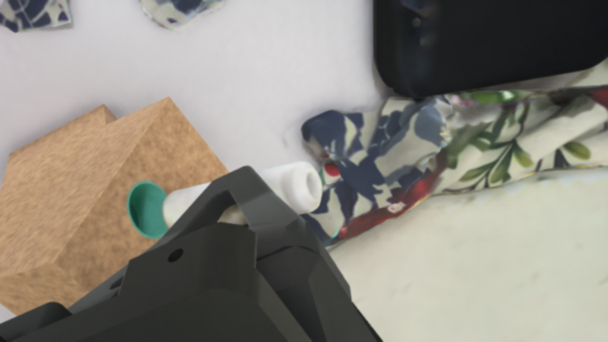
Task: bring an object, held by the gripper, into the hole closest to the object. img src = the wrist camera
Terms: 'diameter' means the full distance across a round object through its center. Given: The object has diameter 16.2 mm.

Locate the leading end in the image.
(174, 214)
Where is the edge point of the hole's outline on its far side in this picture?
(168, 204)
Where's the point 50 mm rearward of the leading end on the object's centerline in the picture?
(291, 189)
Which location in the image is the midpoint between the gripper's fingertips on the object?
(246, 195)
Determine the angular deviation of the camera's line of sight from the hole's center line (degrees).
45.4°
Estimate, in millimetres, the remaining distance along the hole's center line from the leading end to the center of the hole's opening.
3.1 mm
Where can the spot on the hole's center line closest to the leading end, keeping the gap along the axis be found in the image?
(156, 207)
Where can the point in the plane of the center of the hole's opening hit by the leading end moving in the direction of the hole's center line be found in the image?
(168, 216)
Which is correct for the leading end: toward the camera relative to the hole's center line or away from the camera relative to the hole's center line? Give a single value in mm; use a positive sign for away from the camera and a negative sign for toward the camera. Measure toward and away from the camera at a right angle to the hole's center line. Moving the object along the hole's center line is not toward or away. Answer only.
+7.2
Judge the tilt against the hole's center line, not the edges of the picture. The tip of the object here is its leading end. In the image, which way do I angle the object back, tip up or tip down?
Tip down
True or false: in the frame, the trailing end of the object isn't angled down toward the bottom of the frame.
False
